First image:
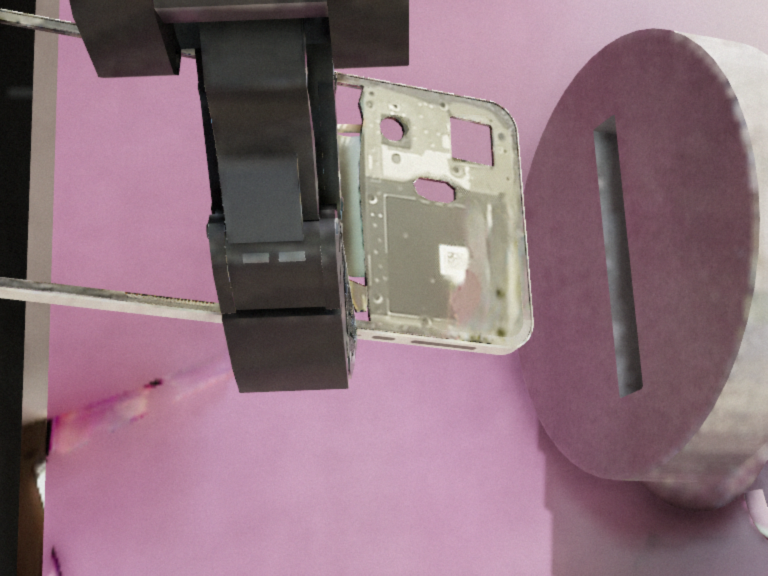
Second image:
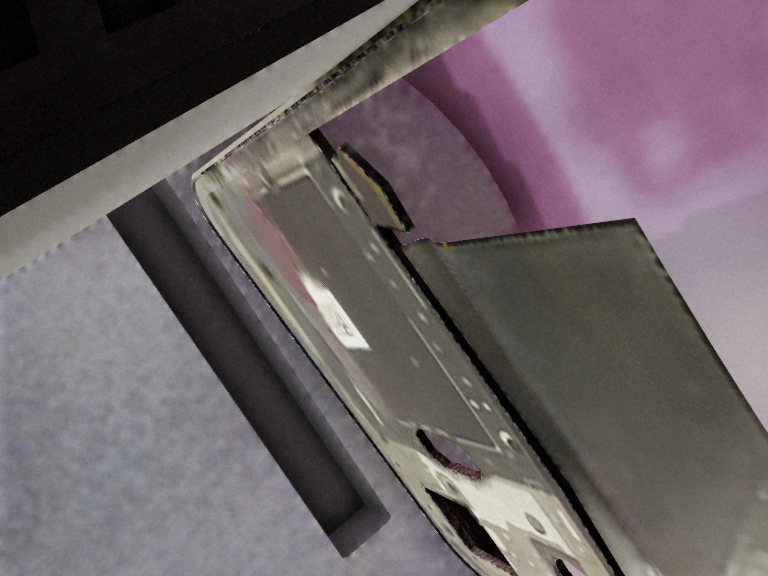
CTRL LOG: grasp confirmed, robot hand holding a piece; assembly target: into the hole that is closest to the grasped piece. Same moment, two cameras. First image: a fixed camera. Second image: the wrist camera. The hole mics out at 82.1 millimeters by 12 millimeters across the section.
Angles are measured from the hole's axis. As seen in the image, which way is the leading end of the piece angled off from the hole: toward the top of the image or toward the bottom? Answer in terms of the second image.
top
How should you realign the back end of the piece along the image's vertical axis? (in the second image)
Tilt it up
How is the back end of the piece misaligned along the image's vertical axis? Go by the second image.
Tilted down
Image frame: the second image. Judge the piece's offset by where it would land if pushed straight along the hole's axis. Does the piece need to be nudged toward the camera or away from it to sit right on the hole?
Toward it
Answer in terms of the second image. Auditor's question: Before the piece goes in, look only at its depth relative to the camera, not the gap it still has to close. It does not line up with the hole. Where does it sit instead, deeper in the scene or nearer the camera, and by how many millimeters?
Deeper in the scene, 9.1 mm
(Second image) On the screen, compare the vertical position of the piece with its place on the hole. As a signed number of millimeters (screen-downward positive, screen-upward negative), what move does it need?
-1.3 mm
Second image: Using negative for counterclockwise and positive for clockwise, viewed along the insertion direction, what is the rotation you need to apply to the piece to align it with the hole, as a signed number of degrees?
+3.6°
